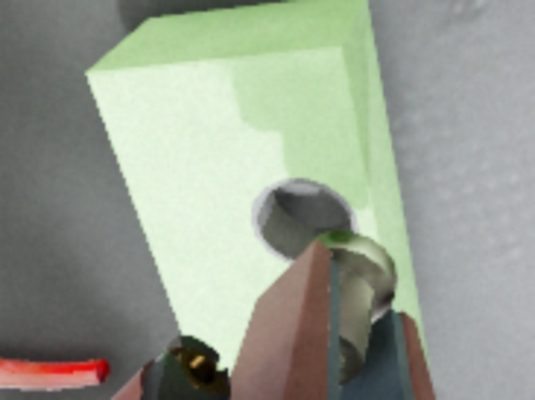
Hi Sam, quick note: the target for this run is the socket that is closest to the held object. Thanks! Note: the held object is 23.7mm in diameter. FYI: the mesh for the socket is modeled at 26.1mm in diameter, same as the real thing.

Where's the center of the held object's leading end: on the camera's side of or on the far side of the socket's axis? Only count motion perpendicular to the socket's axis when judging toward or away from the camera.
camera's side
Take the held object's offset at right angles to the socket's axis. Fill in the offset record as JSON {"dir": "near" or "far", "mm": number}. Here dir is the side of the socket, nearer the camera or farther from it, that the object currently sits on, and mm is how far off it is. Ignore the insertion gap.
{"dir": "near", "mm": 6.7}
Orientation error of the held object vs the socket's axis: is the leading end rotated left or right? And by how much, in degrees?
right, 1.2°
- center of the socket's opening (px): [304, 224]
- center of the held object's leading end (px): [347, 271]
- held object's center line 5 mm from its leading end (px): [344, 285]
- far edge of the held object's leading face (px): [336, 306]
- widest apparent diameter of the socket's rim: 99 px
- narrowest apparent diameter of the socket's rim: 76 px
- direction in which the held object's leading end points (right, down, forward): [0.19, -0.46, 0.87]
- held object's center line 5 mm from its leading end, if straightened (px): [344, 285]
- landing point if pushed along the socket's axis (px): [360, 221]
